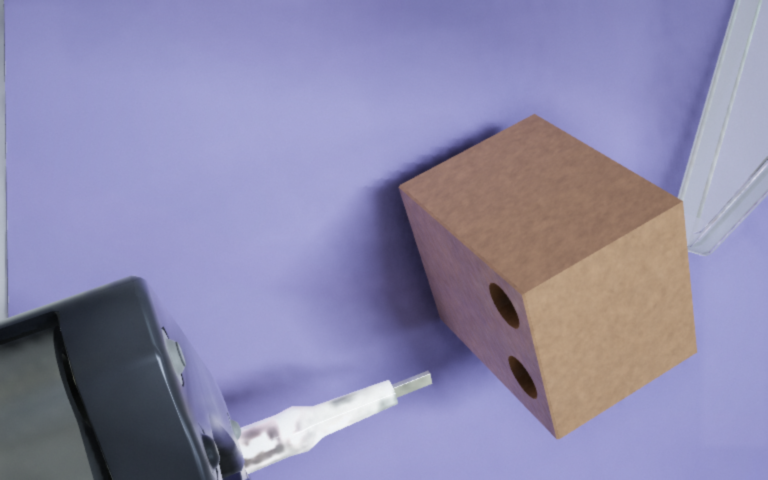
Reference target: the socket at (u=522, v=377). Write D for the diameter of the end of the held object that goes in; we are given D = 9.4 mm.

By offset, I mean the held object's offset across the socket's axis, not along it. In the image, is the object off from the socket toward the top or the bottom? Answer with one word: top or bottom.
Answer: top

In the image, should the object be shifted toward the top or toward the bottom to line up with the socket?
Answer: Toward the bottom

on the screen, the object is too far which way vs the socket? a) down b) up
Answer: b

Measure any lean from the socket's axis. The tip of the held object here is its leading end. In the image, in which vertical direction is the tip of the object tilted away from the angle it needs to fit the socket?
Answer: Down

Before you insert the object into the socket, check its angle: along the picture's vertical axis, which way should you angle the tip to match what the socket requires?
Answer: Up
